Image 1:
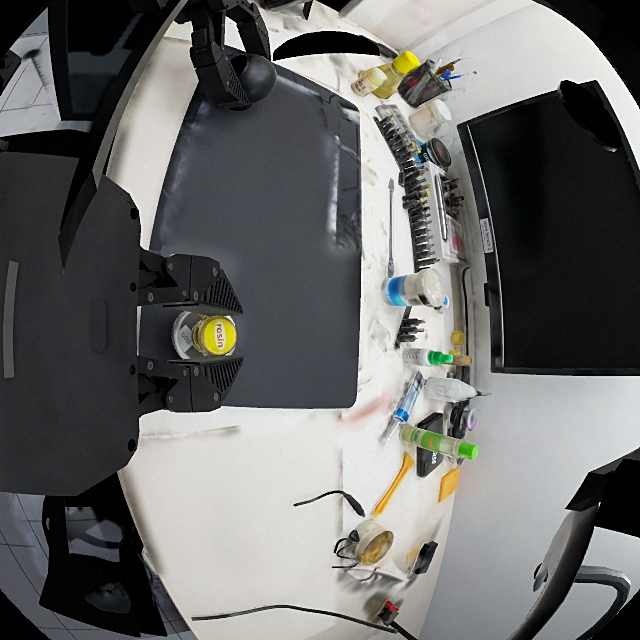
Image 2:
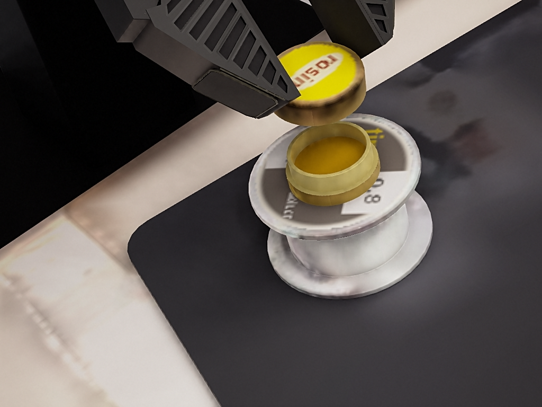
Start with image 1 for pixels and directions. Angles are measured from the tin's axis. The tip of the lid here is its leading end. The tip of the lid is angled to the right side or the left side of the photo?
It is angled to the left side.
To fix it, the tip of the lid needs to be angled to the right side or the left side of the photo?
It needs to be angled to the right side.
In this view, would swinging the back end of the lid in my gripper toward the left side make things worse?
No
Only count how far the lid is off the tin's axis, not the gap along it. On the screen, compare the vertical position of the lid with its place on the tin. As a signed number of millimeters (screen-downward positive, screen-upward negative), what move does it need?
+0.7 mm
